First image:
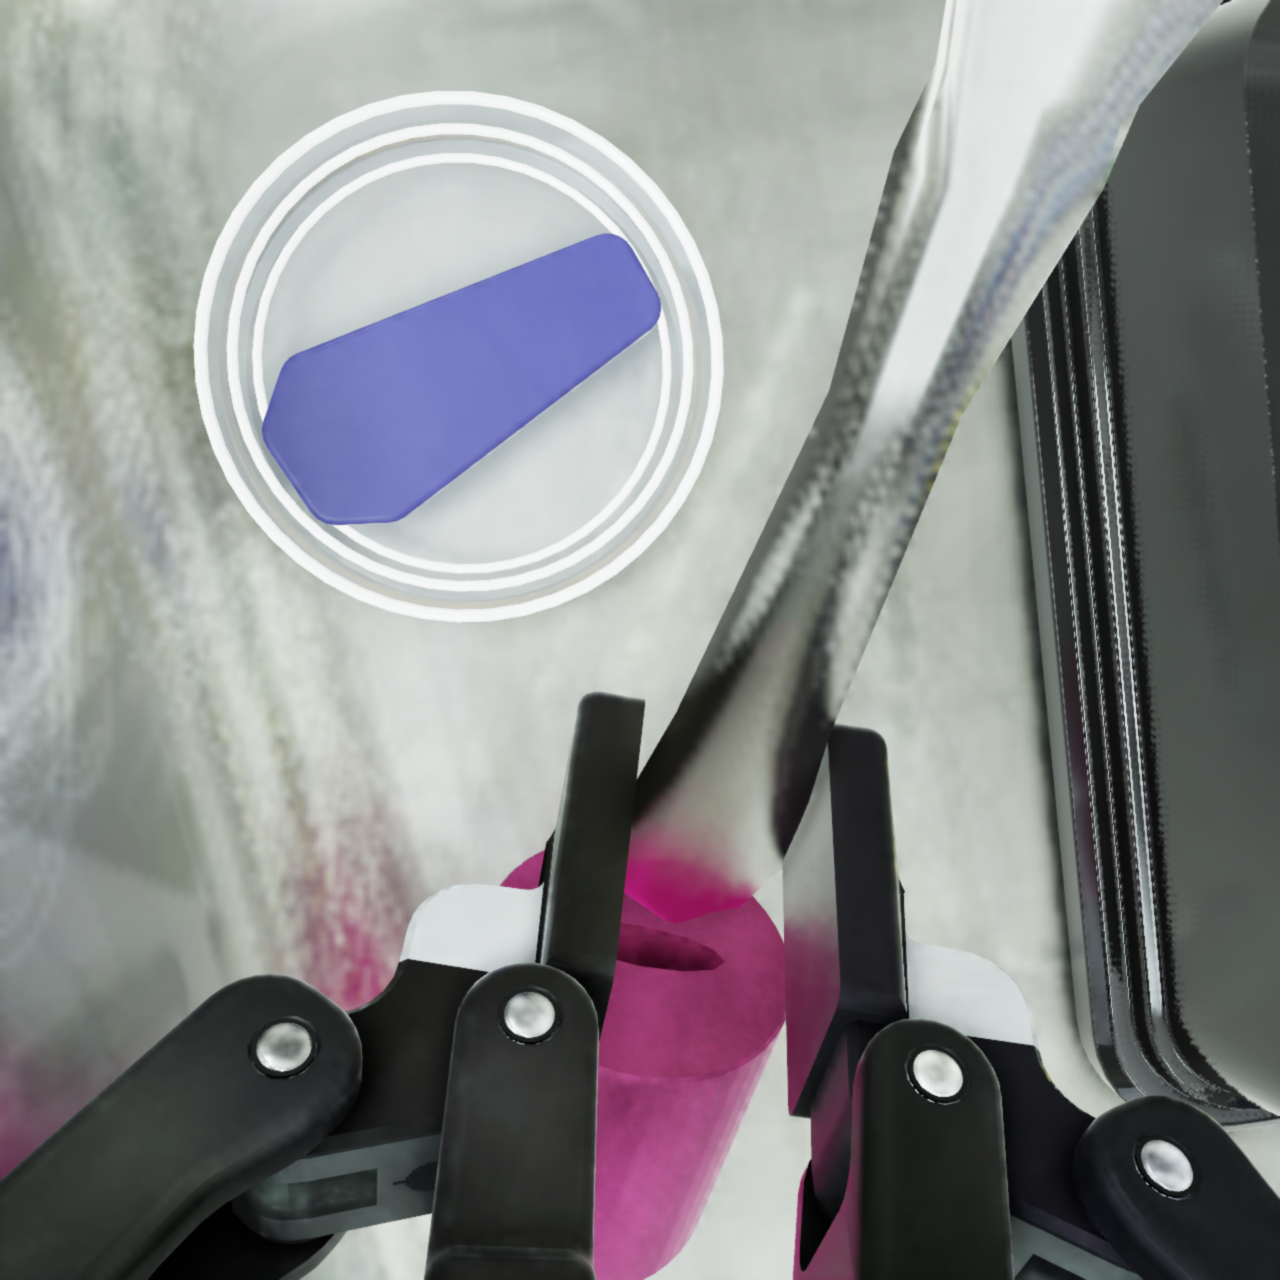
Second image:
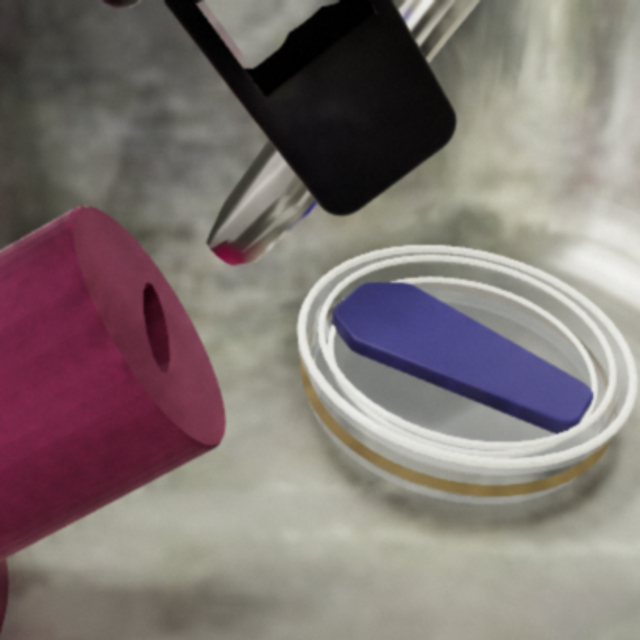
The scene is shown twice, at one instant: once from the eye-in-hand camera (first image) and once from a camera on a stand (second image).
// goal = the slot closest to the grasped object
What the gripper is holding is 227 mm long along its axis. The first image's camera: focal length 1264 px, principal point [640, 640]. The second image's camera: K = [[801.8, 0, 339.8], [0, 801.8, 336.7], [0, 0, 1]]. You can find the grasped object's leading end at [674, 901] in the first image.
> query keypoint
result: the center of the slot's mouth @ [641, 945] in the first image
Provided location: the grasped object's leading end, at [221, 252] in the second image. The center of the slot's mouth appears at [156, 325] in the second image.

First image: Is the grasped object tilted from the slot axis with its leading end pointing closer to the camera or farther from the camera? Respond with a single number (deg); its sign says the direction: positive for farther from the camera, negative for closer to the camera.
+21
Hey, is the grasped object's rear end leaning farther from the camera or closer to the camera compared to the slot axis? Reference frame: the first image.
Closer
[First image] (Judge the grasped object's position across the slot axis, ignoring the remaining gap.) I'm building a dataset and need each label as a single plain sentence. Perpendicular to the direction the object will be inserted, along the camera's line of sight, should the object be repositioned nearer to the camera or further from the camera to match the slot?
It should be repositioned further from the camera.
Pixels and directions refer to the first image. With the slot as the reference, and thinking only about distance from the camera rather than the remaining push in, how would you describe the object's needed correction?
Further from the camera
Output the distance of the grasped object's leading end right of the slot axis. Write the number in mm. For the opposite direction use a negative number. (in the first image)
+2
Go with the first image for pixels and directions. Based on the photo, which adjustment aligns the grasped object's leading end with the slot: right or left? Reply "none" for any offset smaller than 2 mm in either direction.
Left
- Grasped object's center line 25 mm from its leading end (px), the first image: [712, 816]
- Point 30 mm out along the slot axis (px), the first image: [691, 789]
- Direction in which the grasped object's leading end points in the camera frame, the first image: [-0.16, 0.56, 0.81]
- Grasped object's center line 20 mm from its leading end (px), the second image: [303, 156]
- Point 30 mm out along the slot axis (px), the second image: [314, 238]
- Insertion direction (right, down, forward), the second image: [-0.88, 0.47, 0.09]
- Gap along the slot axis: 16 mm
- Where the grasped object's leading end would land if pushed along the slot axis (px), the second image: [133, 301]
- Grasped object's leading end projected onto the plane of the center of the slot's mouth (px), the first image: [647, 983]
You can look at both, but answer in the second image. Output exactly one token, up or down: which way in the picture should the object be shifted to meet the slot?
down
